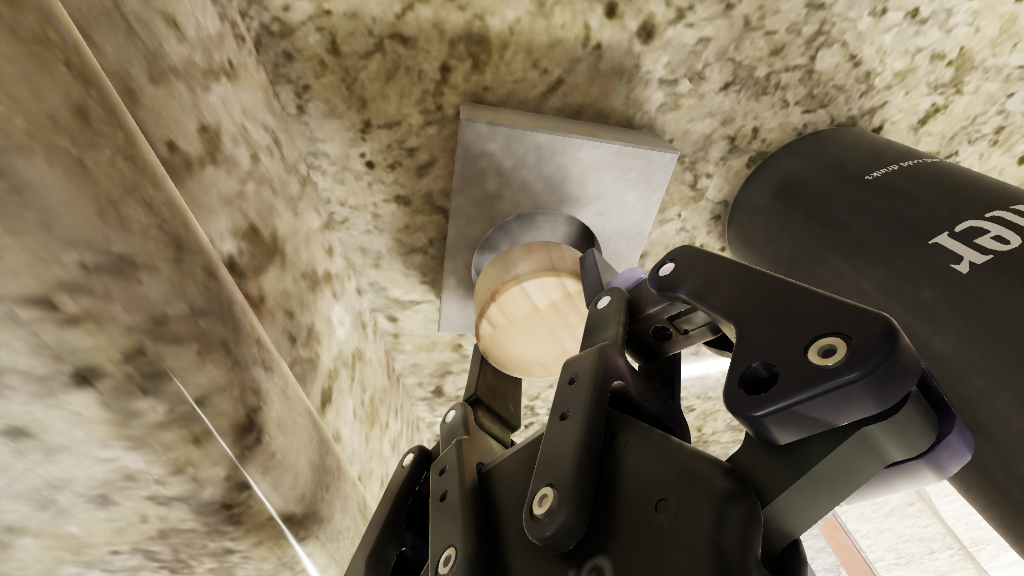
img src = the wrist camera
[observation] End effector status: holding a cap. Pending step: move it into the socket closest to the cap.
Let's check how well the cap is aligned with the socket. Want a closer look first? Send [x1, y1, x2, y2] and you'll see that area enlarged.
[400, 120, 690, 410]
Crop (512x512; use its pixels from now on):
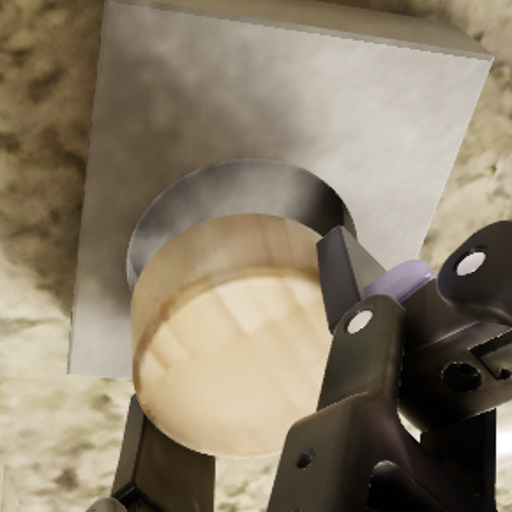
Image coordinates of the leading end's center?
[241, 308]
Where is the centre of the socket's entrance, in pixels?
[243, 265]
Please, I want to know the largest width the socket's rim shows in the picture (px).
233
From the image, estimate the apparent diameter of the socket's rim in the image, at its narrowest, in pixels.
195
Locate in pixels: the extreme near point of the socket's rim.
[219, 162]
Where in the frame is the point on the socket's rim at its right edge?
[357, 238]
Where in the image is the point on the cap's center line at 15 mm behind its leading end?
[250, 350]
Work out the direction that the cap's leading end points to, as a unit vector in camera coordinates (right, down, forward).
[-0.08, -0.57, 0.82]
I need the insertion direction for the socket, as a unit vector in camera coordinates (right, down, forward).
[-0.09, -0.57, 0.82]
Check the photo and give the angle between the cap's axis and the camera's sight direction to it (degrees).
36.7
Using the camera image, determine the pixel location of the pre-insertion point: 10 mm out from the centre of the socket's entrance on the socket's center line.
[249, 289]
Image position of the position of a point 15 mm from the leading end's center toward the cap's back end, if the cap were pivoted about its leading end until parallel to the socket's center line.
[250, 350]
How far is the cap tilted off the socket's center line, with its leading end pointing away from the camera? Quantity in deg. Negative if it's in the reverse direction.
-0.2
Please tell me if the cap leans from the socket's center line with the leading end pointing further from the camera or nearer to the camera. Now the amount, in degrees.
0.2 degrees nearer
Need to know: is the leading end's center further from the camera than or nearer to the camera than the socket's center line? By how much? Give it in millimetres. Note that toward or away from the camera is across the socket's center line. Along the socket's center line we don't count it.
5 mm further
